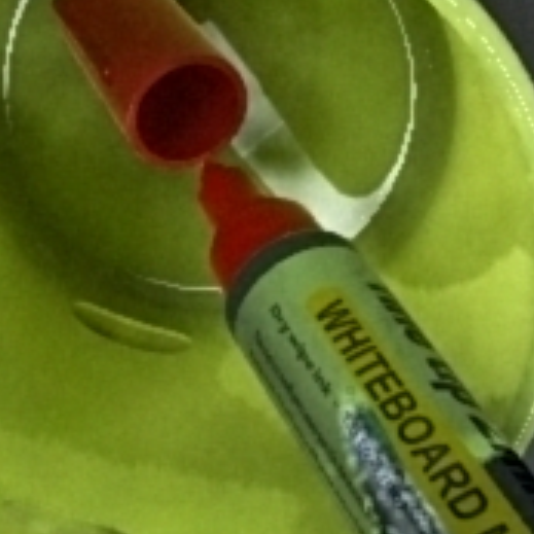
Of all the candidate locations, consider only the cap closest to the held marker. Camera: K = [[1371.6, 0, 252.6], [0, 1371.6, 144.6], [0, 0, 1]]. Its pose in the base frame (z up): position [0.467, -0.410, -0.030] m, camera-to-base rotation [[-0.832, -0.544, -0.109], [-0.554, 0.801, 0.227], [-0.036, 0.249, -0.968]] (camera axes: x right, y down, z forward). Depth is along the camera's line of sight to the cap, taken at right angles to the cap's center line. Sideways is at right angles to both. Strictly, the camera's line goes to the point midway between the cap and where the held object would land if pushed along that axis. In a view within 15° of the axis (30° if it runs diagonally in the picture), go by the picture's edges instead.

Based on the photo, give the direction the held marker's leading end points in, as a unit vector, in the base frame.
[0.54, -0.03, -0.84]
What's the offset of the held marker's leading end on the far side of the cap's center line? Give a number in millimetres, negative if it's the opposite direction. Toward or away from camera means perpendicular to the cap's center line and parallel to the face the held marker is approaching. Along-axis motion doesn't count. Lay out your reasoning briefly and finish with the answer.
Leading end at (206, 165), cap at (188, 113)
Gap along the axis ≈ 10.9 mm
Pushed straight in, it lands at (177, 125)
Its miss has a component of 2.9 px to the far side
Scale that way ≈ 5.82 px/mm
Offset = 2.9 / 5.82 = 0.5 mm
=> 0.5
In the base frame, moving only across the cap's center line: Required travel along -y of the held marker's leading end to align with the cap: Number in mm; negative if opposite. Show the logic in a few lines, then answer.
Move right ≈ 2.2 mm, along [-0.34, -0.92, -0.21]
Move to the far side ≈ -0.5 mm, along [-0.78, 0.40, -0.47]
y: 2.2 × -0.92 + -0.5 × 0.4 = -2.2 mm
=> 2.2
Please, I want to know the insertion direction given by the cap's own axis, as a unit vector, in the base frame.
[0.52, 0.00, -0.86]
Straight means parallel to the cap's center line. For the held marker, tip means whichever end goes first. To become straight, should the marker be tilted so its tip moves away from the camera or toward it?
It should be tilted so its tip moves away from the camera.
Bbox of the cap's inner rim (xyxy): [136, 64, 239, 160]
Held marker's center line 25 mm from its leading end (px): (286, 279)
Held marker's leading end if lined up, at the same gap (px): (218, 152)
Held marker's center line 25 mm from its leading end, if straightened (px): (286, 272)
